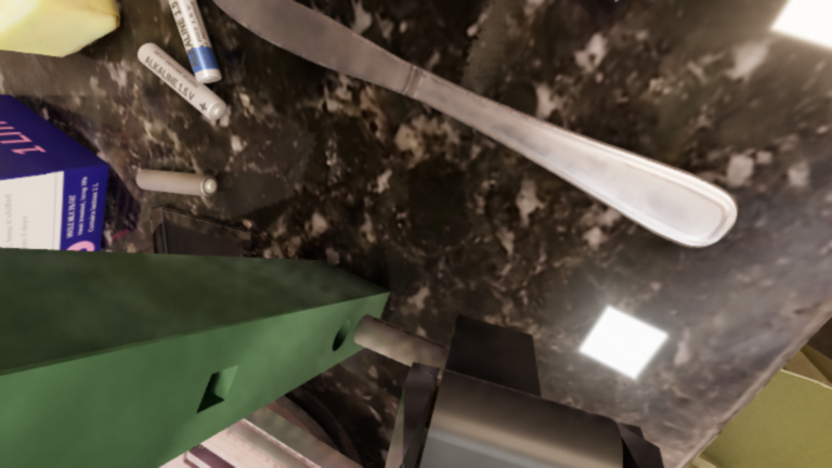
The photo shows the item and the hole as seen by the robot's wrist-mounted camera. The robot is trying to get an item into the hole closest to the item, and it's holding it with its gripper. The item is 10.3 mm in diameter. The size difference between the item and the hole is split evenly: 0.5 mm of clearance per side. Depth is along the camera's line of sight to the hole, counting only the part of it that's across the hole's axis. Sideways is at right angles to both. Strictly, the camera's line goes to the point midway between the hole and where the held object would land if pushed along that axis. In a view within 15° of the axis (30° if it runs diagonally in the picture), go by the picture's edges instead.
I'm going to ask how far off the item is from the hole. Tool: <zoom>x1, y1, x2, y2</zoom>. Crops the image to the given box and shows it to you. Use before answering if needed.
<zoom>310, 250, 470, 410</zoom>
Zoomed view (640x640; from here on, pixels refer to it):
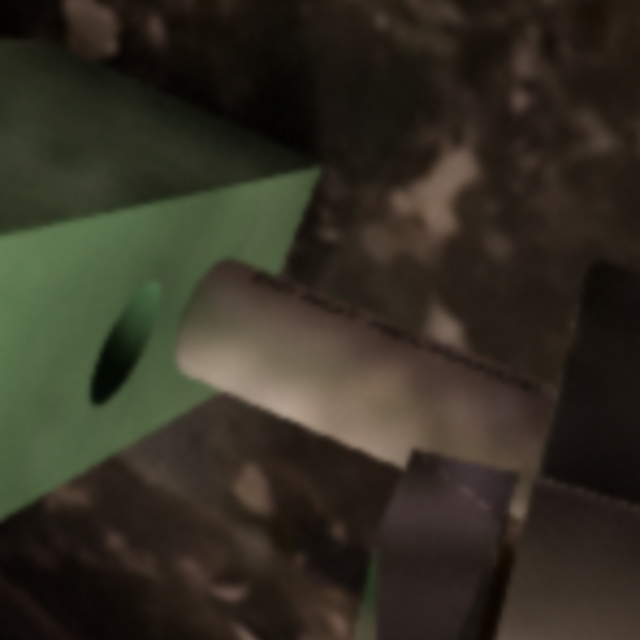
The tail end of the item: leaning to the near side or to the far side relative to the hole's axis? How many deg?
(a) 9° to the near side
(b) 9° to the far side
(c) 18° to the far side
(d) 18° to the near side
a
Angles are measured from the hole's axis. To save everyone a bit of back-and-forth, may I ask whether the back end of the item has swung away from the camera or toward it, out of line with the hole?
Toward
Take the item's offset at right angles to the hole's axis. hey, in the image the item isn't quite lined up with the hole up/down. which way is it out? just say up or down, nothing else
up
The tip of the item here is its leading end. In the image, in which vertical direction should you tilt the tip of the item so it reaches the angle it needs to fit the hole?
Up
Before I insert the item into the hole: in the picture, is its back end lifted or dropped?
Lifted
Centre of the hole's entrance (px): (126, 343)
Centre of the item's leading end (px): (203, 313)
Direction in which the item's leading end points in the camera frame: [-0.90, -0.27, 0.35]
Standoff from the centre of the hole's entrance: 5.0 mm
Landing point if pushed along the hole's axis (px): (152, 288)
